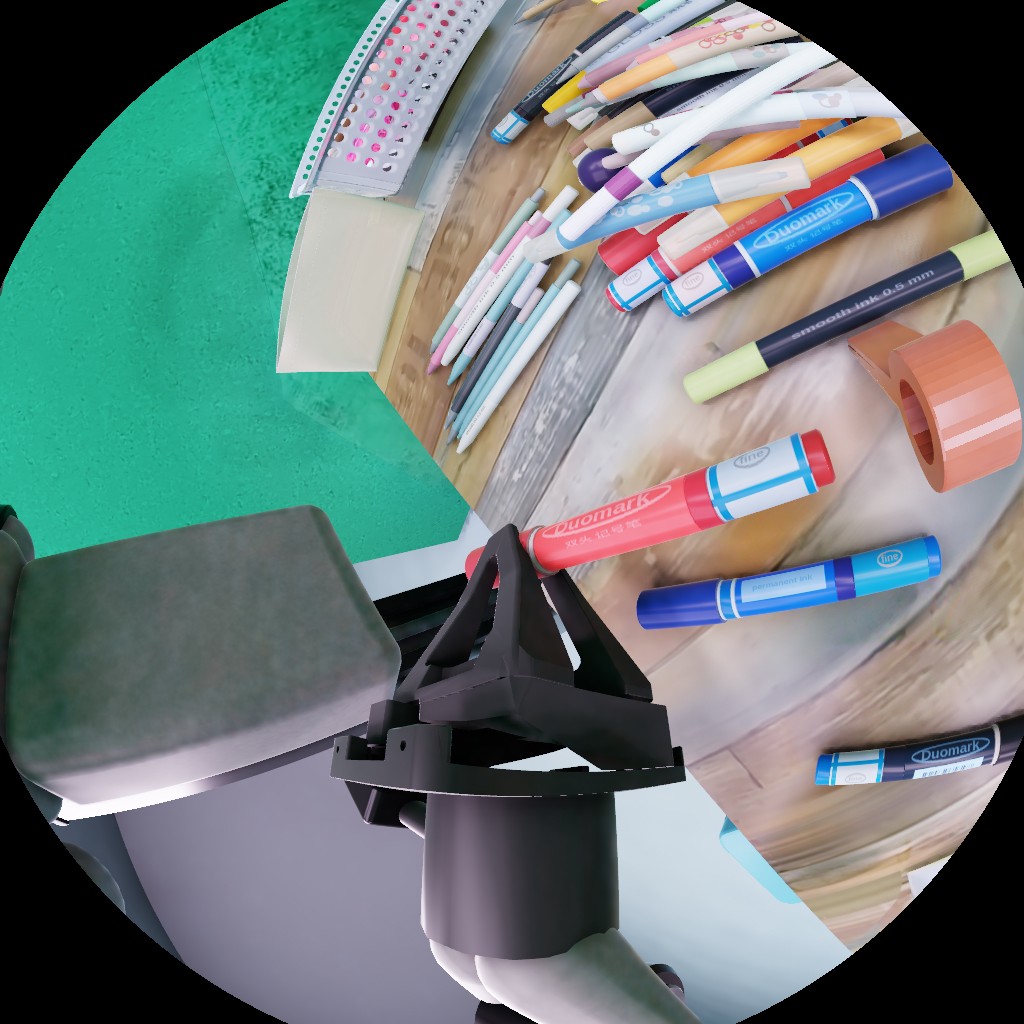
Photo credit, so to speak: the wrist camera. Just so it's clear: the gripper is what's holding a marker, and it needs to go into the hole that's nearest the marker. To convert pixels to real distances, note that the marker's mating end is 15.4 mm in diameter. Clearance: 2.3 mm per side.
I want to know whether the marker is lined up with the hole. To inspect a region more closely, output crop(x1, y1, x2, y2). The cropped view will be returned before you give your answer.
crop(630, 190, 1020, 580)
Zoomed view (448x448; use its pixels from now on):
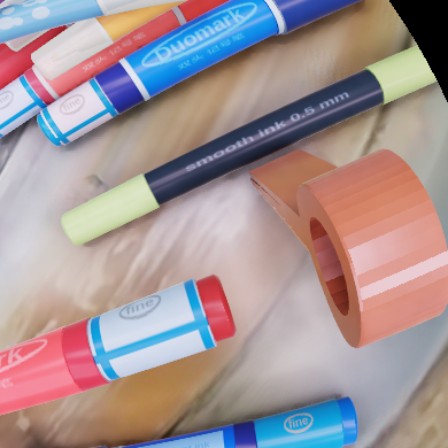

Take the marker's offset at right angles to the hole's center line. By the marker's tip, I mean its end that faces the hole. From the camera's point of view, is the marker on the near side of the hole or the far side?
The far side.

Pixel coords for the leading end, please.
[228, 303]

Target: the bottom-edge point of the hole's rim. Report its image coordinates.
[345, 316]

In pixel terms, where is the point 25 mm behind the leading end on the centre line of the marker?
[130, 339]

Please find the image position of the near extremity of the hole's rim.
[340, 262]

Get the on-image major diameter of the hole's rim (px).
104

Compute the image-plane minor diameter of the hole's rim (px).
21

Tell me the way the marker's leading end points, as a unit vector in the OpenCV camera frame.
[0.62, -0.28, -0.73]

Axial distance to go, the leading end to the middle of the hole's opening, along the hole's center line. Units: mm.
25 mm

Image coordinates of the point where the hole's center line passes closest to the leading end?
[229, 305]

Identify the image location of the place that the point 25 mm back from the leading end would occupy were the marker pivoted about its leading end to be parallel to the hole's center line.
[130, 338]

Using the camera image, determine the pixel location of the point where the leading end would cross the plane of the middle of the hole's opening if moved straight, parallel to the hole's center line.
[325, 265]
